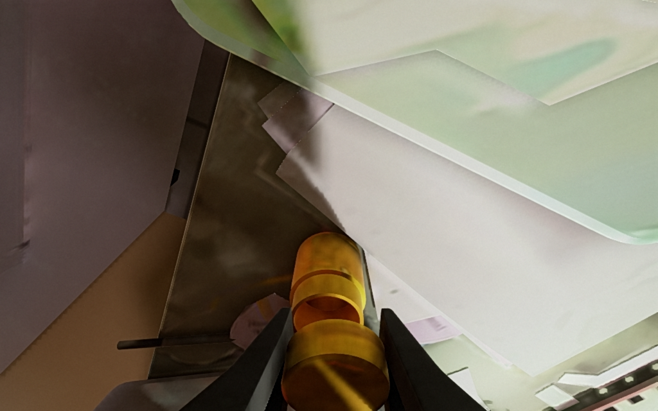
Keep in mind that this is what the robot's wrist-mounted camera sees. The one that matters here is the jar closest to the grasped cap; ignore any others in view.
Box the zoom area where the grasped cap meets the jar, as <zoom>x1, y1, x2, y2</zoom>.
<zoom>240, 211, 440, 411</zoom>
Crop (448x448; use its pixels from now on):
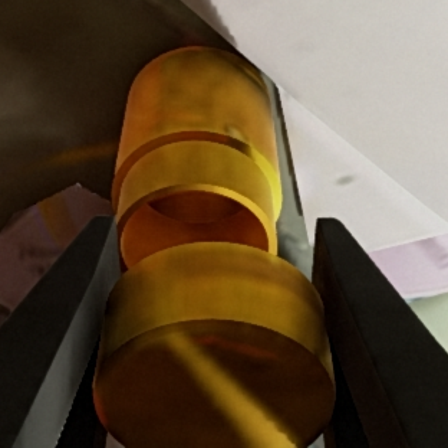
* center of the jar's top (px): (194, 247)
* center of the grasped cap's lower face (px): (214, 323)
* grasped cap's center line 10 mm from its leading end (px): (213, 396)
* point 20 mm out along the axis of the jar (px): (190, 369)
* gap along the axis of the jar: 15.2 mm
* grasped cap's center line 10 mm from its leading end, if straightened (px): (214, 395)
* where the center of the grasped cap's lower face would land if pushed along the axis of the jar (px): (214, 236)
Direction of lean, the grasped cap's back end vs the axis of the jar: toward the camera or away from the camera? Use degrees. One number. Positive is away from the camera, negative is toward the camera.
1
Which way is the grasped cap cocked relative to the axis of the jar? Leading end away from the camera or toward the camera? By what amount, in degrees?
1° toward
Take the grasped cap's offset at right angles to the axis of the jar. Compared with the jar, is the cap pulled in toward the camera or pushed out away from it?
Pulled in
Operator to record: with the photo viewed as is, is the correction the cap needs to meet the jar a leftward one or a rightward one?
Leftward
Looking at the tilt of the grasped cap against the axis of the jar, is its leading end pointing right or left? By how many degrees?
0°
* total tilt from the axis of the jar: 1°
